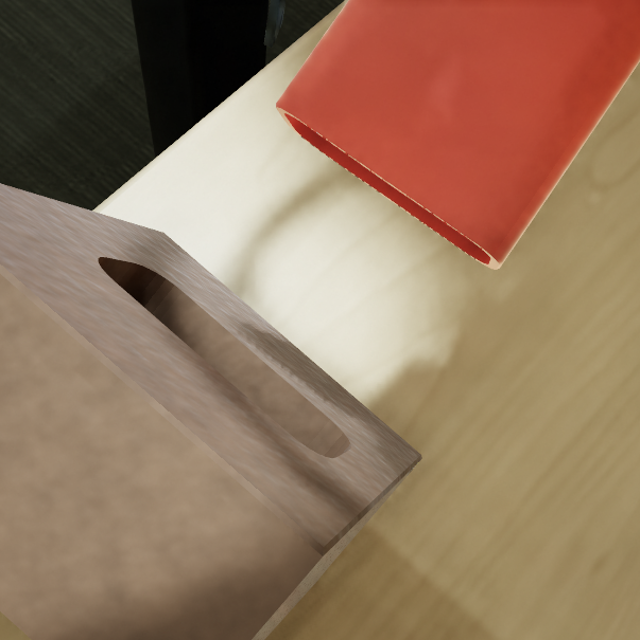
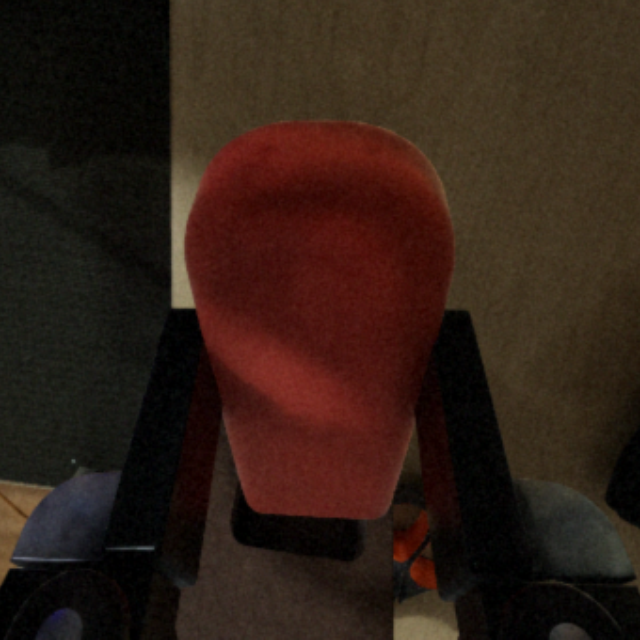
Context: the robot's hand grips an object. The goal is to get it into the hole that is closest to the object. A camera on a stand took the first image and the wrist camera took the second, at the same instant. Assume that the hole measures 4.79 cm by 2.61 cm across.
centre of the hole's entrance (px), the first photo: (231, 356)
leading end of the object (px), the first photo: (388, 193)
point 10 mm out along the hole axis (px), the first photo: (269, 308)
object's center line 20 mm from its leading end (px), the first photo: (461, 88)
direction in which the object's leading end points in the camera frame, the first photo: [-0.57, 0.82, 0.04]
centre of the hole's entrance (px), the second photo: (300, 510)
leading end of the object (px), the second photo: (317, 479)
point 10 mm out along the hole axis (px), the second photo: (302, 505)
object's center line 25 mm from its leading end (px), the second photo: (317, 445)
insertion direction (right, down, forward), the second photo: [-0.06, 0.61, 0.79]
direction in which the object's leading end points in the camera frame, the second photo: [0.02, 0.69, 0.72]
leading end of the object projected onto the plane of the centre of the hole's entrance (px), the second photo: (308, 503)
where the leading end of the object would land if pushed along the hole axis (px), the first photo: (248, 365)

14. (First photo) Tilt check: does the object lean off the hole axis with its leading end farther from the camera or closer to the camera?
closer

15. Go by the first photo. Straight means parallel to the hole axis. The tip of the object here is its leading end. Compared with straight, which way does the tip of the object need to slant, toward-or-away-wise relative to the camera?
Away from the camera

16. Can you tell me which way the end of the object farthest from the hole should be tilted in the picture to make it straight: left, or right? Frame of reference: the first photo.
Right

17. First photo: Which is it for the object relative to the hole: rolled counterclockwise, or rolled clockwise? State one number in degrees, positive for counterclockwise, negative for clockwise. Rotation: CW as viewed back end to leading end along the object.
3.7

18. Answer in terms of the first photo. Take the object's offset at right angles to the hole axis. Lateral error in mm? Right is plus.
3.1 mm

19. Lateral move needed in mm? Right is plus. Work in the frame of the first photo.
-3.1 mm

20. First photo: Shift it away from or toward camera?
Toward

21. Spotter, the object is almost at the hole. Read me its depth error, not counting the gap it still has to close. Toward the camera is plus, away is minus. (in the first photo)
-2.0 mm

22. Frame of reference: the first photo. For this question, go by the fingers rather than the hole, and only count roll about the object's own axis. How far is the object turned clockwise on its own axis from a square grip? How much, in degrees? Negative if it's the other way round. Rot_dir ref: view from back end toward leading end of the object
1.1

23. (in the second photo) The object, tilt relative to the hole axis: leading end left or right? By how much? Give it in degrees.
5.1° right

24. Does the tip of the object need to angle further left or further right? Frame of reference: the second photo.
Further left
